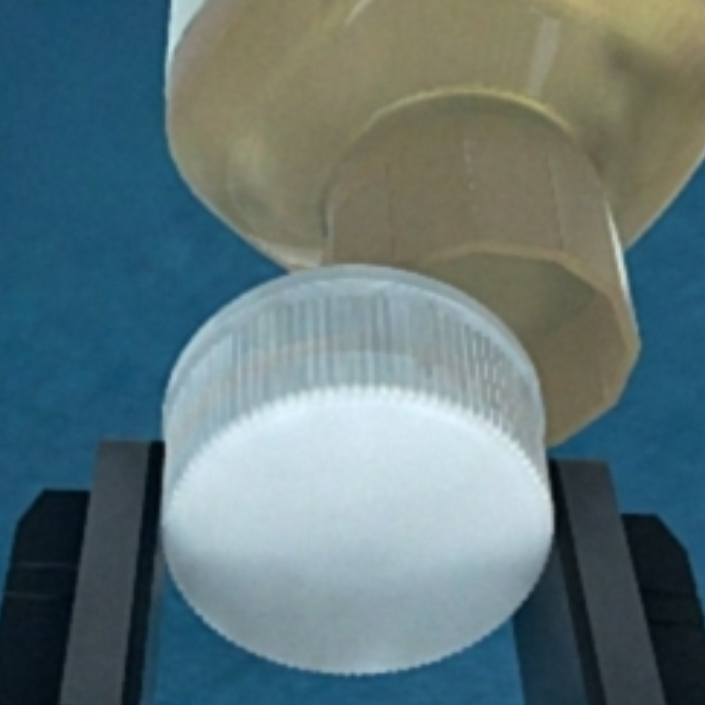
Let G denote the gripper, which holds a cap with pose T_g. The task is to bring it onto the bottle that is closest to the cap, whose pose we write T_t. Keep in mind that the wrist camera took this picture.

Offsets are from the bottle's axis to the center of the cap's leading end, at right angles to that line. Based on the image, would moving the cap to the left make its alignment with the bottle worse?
Yes

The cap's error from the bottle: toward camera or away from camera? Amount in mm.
Away from camera, 1.0 mm.

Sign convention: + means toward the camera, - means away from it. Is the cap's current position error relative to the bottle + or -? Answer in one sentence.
The error is -.

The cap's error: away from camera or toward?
Away from the camera.

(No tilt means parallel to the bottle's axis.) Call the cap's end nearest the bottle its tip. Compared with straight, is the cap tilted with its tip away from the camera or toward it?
It's tilted with its tip away from the camera.

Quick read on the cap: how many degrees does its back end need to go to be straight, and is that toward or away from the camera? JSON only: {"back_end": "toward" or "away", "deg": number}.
{"back_end": "away", "deg": 9}

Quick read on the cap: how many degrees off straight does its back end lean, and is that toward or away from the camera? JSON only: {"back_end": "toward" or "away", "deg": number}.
{"back_end": "toward", "deg": 9}
